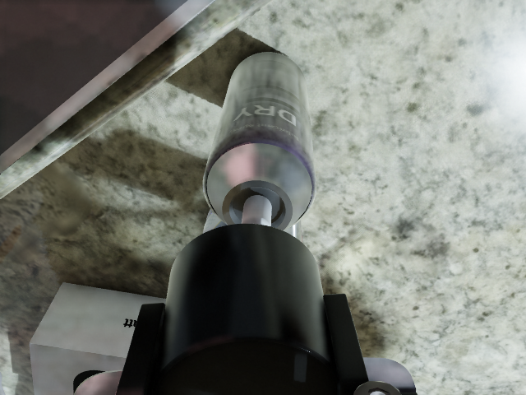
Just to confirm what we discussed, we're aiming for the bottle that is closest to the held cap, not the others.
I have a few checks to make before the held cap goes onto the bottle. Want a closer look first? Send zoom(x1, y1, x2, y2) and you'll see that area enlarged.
zoom(140, 155, 380, 395)
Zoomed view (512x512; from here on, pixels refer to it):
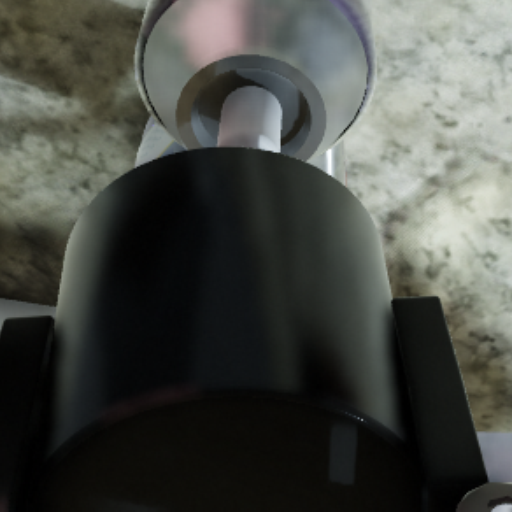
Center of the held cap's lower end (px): [224, 272]
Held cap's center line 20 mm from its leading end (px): [226, 367]
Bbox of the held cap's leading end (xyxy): [64, 146, 383, 380]
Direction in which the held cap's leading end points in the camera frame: [-0.04, -0.56, 0.83]
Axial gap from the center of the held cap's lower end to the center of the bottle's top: 31 mm
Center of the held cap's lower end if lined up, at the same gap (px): [237, 275]
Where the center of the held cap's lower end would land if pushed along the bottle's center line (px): [236, 158]
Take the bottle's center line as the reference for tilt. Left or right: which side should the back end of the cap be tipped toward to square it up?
Left
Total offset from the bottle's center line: 2 mm
